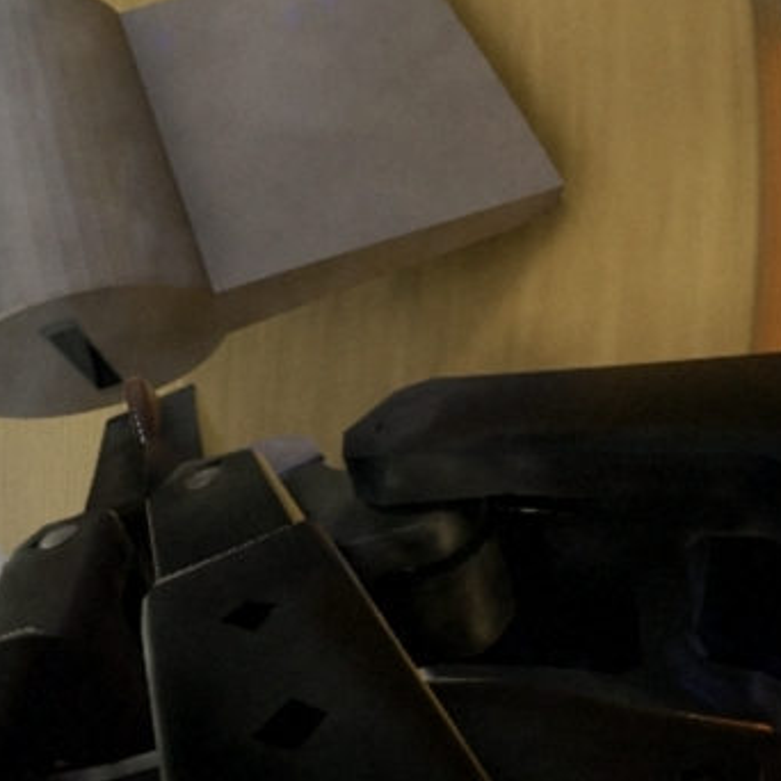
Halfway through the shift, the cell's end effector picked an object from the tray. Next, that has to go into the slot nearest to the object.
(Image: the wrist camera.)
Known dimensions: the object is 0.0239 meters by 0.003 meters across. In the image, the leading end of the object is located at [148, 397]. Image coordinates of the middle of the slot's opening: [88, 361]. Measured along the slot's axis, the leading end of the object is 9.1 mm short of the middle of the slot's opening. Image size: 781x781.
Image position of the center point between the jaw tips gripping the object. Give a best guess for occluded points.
[178, 464]
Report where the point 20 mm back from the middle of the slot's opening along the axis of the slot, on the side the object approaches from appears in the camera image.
[120, 487]
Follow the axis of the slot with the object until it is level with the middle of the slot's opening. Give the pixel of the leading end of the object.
[132, 340]
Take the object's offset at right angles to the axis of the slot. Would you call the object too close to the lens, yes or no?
Yes
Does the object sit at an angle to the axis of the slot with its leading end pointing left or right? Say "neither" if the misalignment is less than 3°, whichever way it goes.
neither
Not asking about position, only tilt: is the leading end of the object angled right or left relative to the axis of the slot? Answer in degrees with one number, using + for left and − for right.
0
